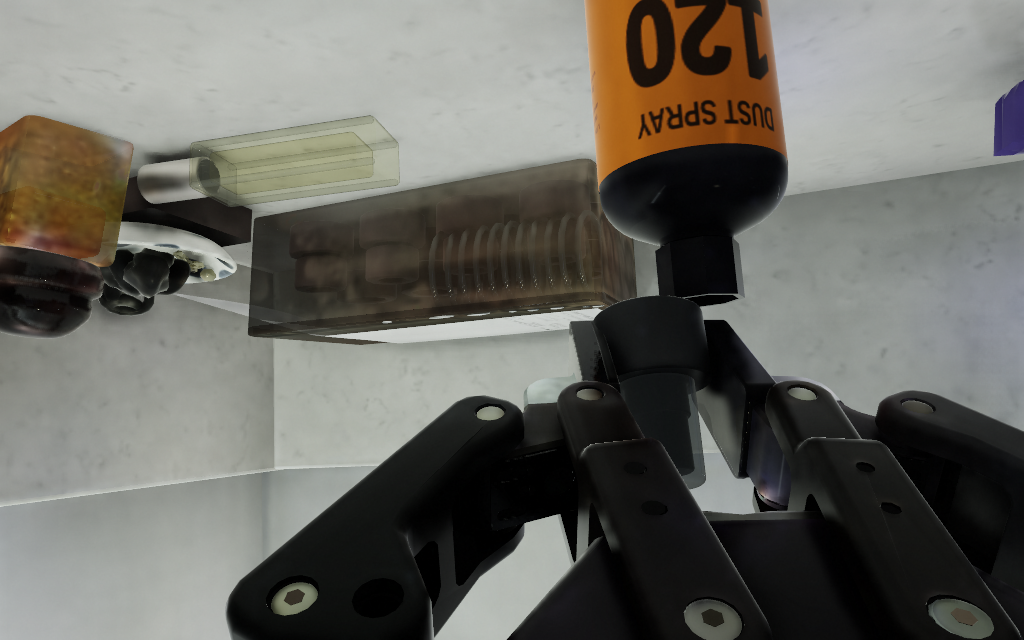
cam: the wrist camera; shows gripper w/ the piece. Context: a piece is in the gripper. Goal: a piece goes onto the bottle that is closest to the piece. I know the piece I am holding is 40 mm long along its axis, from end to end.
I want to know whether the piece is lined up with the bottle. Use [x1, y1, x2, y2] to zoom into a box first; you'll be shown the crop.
[420, 170, 740, 490]
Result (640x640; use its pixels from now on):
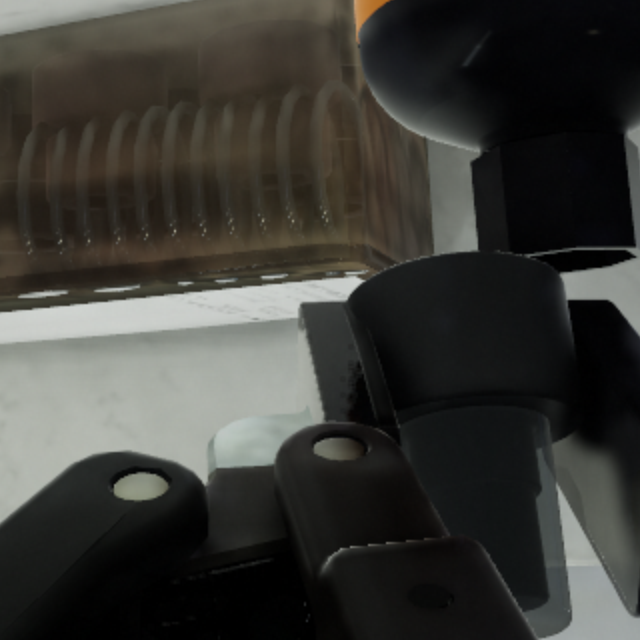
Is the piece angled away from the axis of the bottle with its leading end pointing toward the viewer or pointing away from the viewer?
away
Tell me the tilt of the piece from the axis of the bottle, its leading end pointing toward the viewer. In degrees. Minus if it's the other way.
-16
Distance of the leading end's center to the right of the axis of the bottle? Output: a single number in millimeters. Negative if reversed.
-13.6
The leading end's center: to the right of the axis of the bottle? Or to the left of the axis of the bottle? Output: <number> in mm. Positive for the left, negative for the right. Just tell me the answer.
13.6
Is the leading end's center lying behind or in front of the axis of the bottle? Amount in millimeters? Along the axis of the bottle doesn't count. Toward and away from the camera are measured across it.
11.0 mm in front
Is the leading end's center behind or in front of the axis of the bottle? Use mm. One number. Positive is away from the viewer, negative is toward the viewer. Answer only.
-11.0
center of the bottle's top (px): [563, 262]
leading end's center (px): [452, 296]
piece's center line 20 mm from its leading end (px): [472, 455]
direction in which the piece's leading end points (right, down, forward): [-0.03, -0.91, 0.41]
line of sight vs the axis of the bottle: 81 deg
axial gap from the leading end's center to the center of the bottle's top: 4.5 mm
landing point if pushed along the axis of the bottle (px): [449, 259]
